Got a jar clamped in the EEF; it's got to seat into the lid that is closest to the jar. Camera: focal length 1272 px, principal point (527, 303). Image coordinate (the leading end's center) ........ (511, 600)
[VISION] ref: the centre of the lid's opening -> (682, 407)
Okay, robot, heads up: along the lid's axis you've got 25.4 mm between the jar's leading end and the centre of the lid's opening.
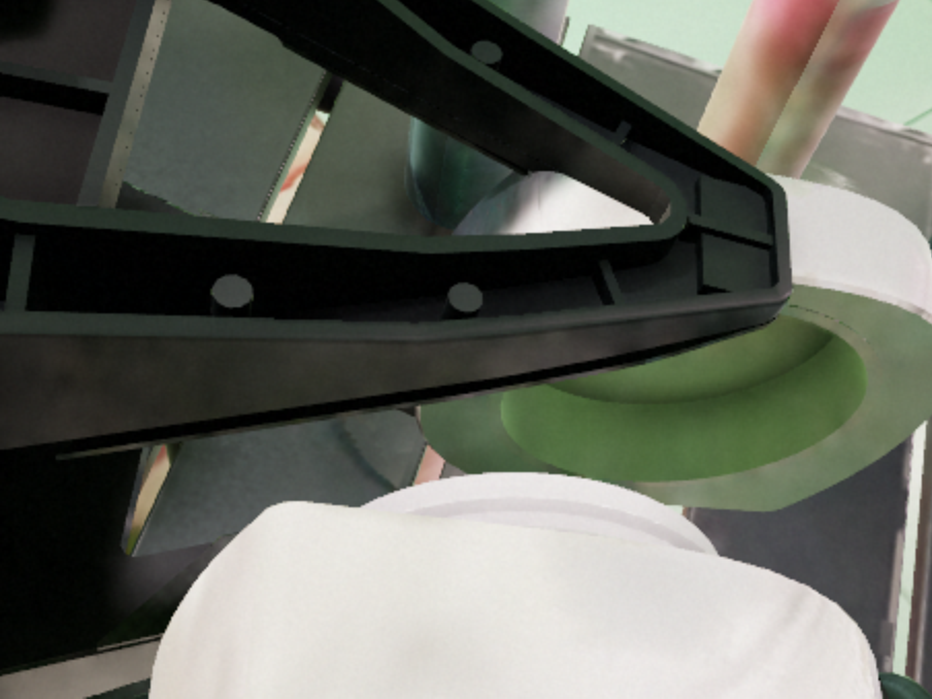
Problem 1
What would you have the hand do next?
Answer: Swing the jar's tail end 11° farther from the camera, pivoting on its leading end. Move the jar 17 mm right and 16 mm farther from the camera. Then guide it straight in.
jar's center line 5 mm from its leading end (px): (511, 654)
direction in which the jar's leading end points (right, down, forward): [-0.02, -0.72, 0.69]
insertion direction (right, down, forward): [-0.04, -0.84, 0.54]
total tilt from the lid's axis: 11°
